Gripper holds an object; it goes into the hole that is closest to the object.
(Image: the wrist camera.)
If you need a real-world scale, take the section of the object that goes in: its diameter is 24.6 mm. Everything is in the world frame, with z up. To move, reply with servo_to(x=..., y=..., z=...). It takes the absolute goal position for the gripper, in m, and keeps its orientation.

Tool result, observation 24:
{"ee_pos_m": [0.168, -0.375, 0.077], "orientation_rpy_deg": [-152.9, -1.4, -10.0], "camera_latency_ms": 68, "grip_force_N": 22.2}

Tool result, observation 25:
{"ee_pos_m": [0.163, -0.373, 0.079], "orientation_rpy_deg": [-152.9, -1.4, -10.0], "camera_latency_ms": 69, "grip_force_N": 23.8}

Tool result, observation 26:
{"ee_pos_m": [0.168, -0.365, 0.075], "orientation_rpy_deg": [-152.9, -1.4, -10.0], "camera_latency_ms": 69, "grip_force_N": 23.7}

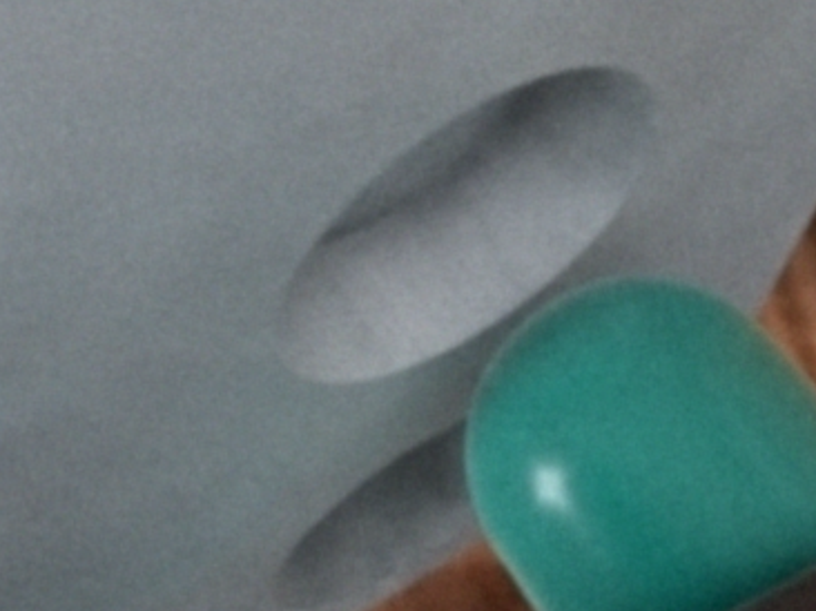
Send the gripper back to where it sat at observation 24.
servo_to(x=0.168, y=-0.375, z=0.077)

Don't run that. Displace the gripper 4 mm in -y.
servo_to(x=0.168, y=-0.369, z=0.075)
